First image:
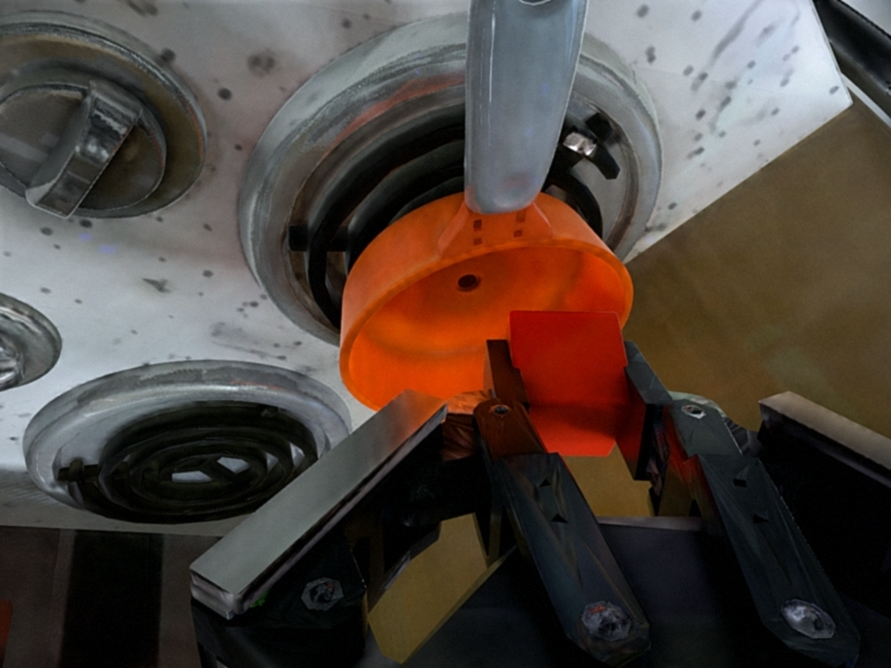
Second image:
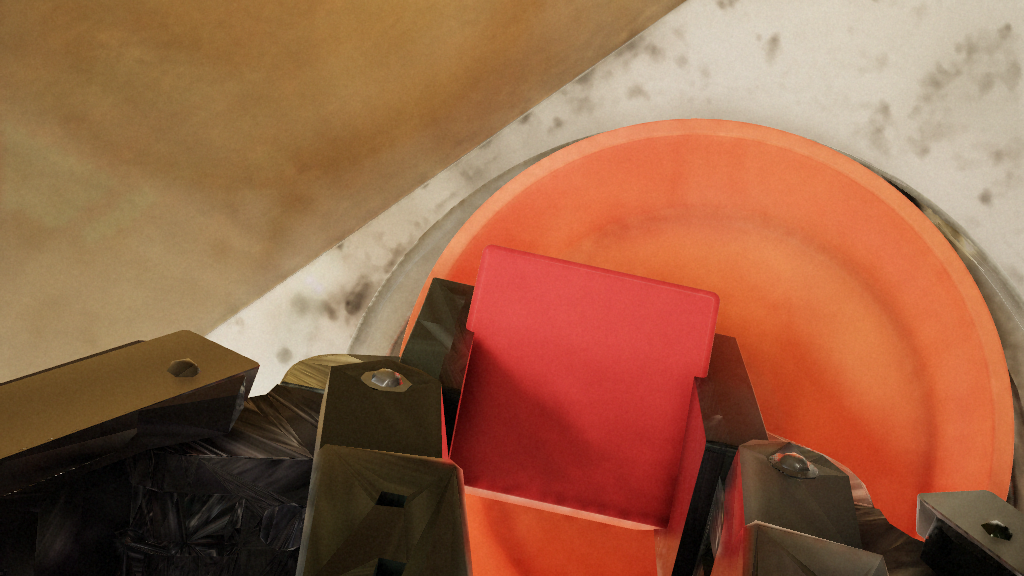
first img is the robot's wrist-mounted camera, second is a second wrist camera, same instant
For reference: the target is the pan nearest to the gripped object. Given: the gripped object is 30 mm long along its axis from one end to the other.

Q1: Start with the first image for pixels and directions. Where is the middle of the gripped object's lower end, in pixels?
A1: (554,340)
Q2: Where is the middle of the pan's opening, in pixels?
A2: (490,344)
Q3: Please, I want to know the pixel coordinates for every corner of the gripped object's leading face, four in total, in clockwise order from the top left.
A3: (509,308), (618,310), (594,368), (499,366)
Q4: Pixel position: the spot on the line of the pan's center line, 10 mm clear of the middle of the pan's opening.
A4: (499,372)
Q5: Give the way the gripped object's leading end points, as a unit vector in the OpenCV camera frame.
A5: [0.01, -0.81, 0.59]
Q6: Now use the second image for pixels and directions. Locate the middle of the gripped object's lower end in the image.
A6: (558,407)
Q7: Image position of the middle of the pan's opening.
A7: (686,404)
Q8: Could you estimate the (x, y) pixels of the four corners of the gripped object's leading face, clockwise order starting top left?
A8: (478,288), (676,331), (640,531), (434,487)
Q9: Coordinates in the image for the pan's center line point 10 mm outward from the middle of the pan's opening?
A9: (684,392)
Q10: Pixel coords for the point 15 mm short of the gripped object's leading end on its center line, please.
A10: (568,396)
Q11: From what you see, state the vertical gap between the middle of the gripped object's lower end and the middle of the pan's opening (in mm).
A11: 5.8
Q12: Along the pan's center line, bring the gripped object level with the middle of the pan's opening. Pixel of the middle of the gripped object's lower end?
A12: (563,414)
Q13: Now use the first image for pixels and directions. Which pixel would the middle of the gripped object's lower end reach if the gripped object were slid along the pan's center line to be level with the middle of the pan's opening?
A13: (548,324)
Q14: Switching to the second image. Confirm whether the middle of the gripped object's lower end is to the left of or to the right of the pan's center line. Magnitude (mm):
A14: 18.1 mm left
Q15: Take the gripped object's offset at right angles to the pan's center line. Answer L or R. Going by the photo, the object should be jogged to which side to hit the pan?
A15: R
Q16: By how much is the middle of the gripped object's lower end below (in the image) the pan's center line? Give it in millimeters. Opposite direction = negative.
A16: 1.0
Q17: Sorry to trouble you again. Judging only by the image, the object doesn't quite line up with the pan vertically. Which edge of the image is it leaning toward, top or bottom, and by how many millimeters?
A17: Bottom, 1.0 mm
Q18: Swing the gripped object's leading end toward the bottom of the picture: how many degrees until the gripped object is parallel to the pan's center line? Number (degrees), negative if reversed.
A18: 4
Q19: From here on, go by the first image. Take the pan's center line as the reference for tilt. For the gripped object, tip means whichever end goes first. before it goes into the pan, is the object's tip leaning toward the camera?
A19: no
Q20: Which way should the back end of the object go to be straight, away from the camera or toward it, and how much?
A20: Away from the camera, 5 degrees.
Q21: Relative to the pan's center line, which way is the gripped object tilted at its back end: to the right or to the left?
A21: left
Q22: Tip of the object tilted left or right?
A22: Right
